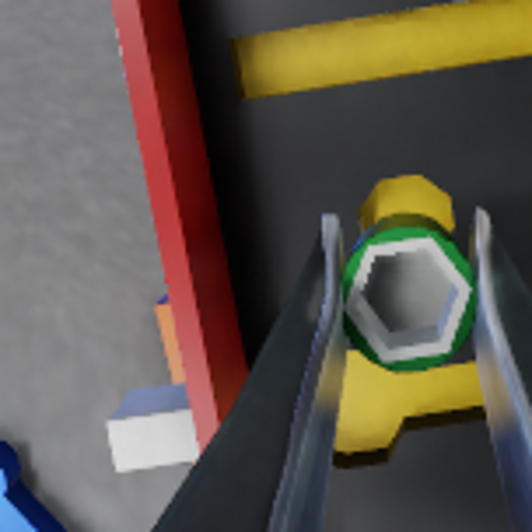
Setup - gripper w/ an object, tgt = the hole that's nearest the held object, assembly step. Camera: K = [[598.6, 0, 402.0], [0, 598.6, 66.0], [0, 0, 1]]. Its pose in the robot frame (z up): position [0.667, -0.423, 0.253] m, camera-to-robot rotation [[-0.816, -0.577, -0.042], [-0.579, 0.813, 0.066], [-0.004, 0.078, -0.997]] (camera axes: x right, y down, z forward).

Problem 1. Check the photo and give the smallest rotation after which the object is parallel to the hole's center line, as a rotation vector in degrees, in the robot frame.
[-10, -7, 0]

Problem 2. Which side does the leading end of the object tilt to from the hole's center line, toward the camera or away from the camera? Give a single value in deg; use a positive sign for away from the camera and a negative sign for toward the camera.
13

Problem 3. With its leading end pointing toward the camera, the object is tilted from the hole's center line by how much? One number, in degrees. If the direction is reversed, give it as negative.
-13

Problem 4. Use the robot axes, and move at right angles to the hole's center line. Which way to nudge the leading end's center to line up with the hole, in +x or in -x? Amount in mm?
-x, 2 mm

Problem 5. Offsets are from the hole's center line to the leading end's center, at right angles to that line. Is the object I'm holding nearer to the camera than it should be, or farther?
It's nearer than it should be.

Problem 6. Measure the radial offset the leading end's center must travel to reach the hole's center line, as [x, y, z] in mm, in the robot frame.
[-2.2, 3.0, 0.0]

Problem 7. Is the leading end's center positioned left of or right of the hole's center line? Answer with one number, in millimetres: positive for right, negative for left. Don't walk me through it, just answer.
0

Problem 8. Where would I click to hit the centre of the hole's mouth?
[406, 222]

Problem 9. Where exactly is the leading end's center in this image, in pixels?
[406, 269]

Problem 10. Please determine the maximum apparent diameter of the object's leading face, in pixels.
117 px

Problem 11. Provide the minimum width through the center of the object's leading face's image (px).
112 px

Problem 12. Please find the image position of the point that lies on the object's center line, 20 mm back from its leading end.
[407, 292]

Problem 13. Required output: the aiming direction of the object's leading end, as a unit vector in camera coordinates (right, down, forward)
[0.00, 0.14, 0.99]

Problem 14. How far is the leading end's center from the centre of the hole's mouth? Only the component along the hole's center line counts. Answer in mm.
Hard to tell at this size: roughly 27 to 44 mm. A closer look would settle it.

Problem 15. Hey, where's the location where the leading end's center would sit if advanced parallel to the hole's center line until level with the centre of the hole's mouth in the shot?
[406, 208]
